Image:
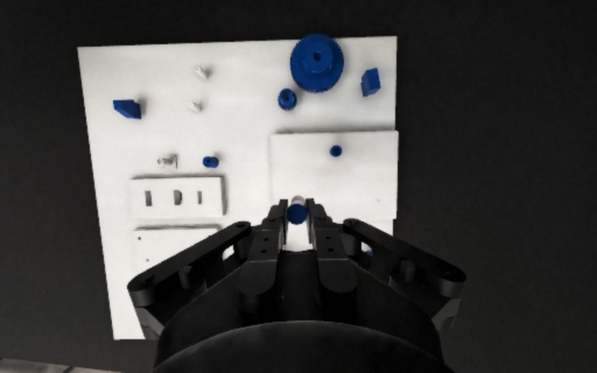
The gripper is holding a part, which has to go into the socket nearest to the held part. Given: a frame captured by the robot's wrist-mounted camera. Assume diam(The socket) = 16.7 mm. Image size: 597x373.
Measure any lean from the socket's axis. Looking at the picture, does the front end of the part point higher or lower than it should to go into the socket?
lower
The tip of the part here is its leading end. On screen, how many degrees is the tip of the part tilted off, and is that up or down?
7°, down
